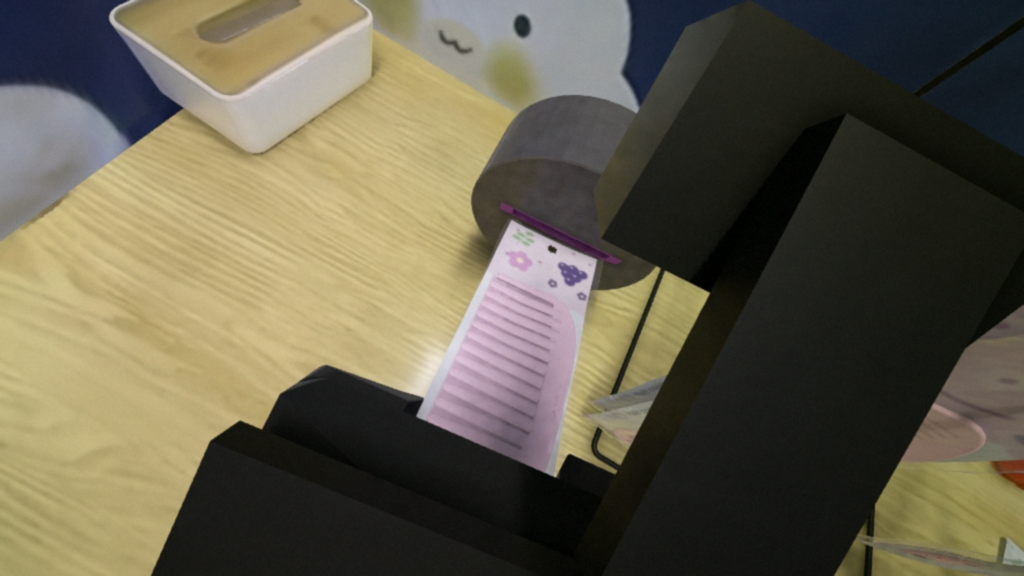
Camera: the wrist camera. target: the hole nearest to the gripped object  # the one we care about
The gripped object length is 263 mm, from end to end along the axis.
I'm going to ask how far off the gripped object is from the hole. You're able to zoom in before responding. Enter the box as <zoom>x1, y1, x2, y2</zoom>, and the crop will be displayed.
<zoom>390, 110, 780, 500</zoom>
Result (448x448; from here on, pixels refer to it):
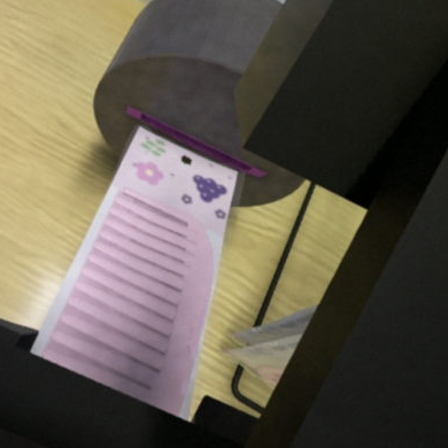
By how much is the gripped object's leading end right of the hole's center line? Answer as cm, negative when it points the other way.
-0.16
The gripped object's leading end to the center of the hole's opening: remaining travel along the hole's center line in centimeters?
0.35 cm
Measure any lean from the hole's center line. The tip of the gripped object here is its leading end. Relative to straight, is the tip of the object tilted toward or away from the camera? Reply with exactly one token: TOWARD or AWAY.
AWAY
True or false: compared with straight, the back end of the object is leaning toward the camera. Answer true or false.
true
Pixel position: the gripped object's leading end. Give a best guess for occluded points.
(190, 147)
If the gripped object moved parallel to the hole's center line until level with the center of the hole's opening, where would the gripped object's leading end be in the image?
(192, 143)
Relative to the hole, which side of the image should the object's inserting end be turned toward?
Right
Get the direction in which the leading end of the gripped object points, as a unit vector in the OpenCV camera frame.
[0.25, -0.66, 0.71]
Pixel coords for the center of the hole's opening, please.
(195, 144)
